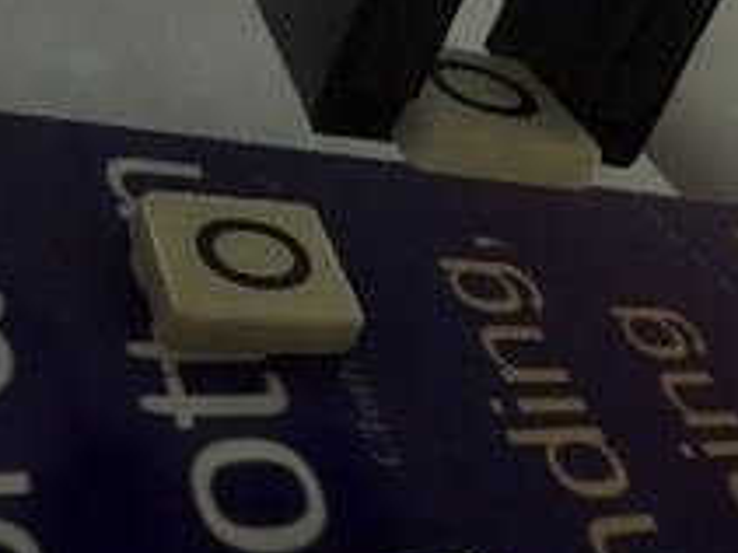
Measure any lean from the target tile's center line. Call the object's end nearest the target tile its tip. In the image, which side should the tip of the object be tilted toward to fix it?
Left
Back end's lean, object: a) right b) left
b
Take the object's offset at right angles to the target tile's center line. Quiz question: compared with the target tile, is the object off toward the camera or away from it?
Toward it
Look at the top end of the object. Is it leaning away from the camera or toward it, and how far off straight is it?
Away from the camera, 3.7 degrees
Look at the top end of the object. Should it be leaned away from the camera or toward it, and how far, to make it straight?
Toward the camera, 3.7 degrees
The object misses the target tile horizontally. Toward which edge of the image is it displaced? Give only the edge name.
right
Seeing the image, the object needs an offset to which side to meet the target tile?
The left
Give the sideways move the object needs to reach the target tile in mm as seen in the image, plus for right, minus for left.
-12.9 mm
